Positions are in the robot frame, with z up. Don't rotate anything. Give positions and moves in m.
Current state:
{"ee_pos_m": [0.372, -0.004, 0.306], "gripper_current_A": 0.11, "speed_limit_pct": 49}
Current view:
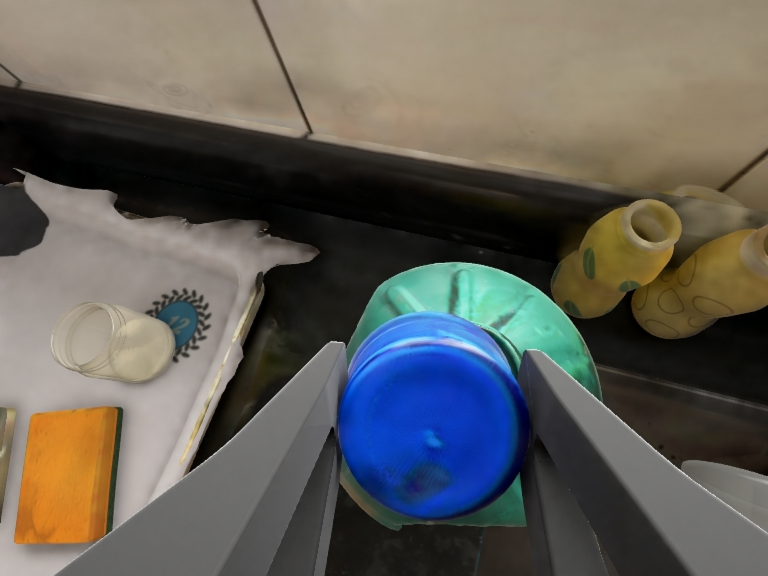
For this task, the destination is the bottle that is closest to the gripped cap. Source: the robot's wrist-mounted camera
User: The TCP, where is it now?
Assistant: [0.372, -0.004, 0.306]

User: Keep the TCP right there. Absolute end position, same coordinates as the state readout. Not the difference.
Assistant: [0.372, -0.004, 0.306]
